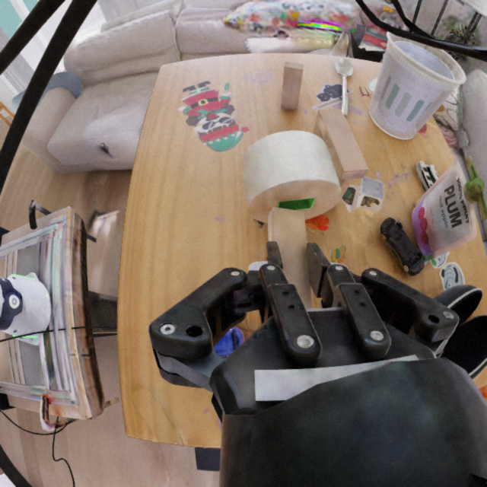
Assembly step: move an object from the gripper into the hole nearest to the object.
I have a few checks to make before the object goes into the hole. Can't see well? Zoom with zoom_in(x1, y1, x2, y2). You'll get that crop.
zoom_in(200, 150, 380, 330)
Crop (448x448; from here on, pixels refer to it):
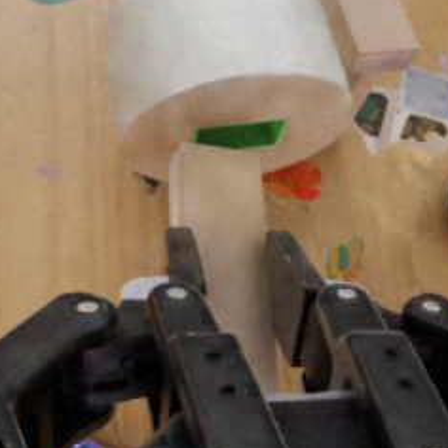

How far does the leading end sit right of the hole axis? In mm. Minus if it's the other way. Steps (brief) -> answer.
Leading end at (213, 159), hole at (238, 137)
Gap along the axis ≈ 12.4 mm
Pushed straight in, it lands at (206, 123)
Its miss has a component of 28.9 px left
Scale that way ≈ 3.06 px/mm
Offset = 28.9 / 3.06 = 9.4 mm
Final answer: -9.4

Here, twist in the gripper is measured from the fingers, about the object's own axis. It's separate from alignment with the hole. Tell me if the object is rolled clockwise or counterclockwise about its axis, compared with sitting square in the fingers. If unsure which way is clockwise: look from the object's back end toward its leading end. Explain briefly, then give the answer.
Across its leading end, its midline runs from (174, 153) to (250, 164)
Square in the fingers, that would run from (173, 157) to (252, 160)
So it's rolled about 10° clockwise
Final answer: Clockwise

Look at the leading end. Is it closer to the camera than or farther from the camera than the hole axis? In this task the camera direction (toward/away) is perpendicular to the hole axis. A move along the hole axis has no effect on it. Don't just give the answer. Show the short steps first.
Leading end at (213, 159), hole at (238, 137)
Gap along the axis ≈ 12.4 mm
Pushed straight in, it lands at (206, 123)
Its miss has a component of 20.1 px closer to the camera
Scale that way ≈ 1.29 px/mm
Offset = 20.1 / 1.29 = 15.6 mm
Final answer: Closer

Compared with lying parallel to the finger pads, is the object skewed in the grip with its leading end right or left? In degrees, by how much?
0°

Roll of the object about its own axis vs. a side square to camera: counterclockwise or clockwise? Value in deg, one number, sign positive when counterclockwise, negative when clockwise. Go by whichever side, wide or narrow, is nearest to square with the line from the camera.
-21

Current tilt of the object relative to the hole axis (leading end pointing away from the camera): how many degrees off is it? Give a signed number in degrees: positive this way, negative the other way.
+10

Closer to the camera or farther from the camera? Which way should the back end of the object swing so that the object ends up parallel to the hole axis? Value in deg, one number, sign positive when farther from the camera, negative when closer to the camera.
+10

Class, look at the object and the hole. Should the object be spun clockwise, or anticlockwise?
anticlockwise

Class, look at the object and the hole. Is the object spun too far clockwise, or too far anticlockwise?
clockwise

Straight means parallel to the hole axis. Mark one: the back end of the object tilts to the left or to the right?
left

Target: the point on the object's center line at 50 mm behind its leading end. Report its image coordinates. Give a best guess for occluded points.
(222, 314)

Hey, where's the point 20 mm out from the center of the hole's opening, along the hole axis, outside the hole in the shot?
(250, 192)

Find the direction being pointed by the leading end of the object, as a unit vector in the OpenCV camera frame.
[0.02, -0.90, 0.43]

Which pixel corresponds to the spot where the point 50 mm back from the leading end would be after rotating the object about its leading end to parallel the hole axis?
(242, 319)
